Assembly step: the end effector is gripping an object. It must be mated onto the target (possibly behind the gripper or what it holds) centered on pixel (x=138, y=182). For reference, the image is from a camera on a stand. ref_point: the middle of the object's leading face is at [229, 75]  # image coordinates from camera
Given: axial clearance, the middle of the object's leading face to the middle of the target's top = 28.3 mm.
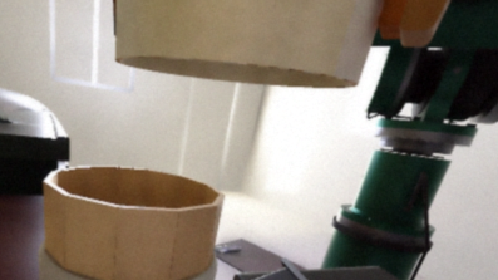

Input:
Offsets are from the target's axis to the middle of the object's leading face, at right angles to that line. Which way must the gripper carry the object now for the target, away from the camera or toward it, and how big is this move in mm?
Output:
Away from the camera, 4.1 mm.

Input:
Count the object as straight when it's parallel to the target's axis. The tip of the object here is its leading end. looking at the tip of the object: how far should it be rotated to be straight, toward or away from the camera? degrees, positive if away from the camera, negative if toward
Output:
-5°

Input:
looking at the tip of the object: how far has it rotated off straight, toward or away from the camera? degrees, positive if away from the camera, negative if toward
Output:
+5°

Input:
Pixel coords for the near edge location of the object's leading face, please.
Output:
[254, 65]

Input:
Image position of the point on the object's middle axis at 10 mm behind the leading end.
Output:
[238, 22]

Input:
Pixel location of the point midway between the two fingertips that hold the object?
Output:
[239, 36]

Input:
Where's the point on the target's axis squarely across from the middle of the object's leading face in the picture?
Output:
[148, 67]

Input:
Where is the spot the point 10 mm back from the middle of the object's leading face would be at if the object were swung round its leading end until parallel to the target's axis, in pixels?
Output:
[238, 24]

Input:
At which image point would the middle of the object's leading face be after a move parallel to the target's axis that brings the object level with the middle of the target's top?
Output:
[208, 195]
